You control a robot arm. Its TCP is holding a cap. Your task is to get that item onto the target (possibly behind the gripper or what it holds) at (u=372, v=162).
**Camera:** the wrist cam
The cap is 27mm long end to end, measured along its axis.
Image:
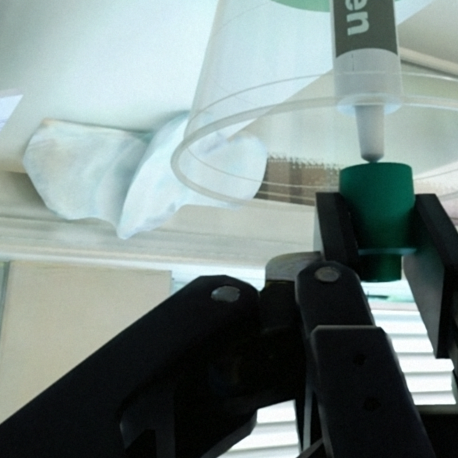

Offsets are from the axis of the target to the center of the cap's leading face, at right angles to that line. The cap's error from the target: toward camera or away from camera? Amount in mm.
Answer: Toward camera, 1.7 mm.
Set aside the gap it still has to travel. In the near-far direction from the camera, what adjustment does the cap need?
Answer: Move it farther from the camera.
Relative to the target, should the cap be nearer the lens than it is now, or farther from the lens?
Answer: Farther
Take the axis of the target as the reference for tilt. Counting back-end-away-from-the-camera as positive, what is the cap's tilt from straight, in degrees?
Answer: 4 degrees
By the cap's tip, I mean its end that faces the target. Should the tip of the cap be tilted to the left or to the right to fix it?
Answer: The tip should be tilted to the left.
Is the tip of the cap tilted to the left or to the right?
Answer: The tip is tilted to the right.
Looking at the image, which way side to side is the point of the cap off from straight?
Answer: Right
